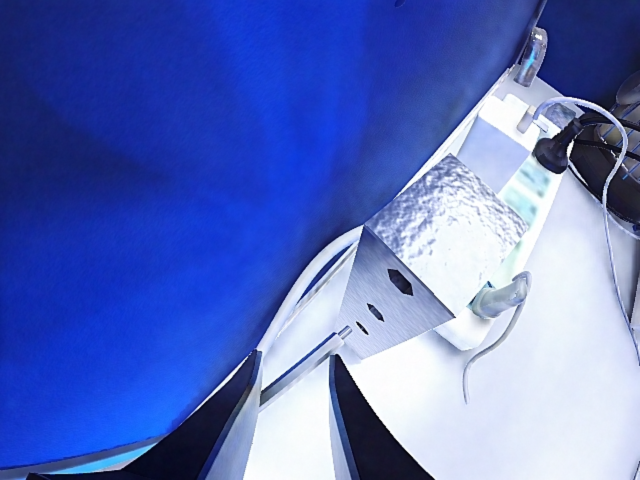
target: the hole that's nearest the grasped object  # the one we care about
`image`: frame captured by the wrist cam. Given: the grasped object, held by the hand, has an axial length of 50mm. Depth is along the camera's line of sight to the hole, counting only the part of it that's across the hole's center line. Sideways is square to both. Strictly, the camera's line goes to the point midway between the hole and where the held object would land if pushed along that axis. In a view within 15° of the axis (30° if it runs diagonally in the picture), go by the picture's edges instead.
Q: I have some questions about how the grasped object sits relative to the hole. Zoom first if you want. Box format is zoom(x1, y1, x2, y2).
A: zoom(270, 280, 400, 410)
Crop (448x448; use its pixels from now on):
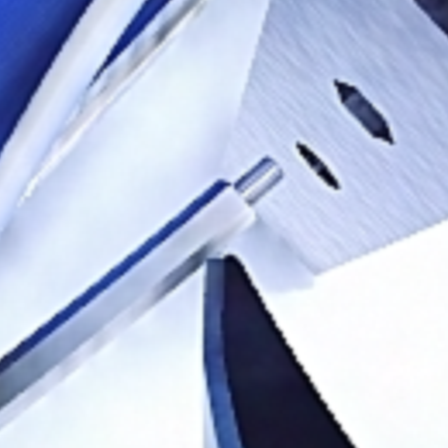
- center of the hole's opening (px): (363, 112)
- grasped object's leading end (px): (275, 165)
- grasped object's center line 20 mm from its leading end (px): (123, 295)
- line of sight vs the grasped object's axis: 79°
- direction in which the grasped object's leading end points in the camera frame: [0.76, -0.59, 0.29]
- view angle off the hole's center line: 76°
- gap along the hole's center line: 11.0 mm
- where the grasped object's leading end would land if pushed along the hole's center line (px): (354, 95)

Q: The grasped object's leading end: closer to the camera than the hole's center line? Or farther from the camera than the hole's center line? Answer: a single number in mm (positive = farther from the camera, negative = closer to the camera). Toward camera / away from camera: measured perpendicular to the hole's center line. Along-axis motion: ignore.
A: -2.0

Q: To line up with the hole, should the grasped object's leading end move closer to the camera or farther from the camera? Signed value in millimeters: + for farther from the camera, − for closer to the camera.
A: +2.0

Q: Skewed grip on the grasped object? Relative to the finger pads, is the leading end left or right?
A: right

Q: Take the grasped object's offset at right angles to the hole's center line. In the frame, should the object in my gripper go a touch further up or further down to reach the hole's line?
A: down

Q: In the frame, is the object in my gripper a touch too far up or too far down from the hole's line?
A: up
